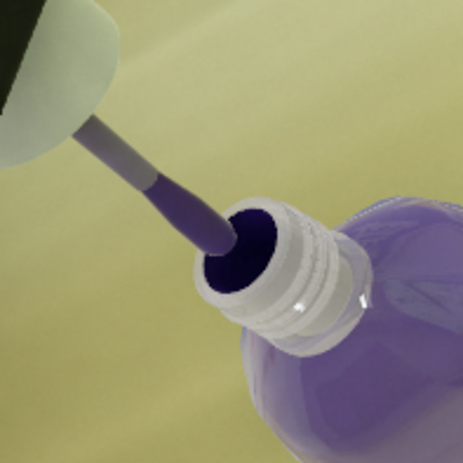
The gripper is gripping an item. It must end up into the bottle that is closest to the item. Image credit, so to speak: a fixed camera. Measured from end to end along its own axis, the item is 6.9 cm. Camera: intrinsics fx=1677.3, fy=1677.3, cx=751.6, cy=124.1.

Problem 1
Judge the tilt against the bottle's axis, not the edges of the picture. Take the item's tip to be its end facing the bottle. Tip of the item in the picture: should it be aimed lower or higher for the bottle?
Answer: higher
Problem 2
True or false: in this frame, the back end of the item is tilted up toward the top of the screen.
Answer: True
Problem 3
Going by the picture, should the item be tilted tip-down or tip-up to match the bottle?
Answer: tip-up
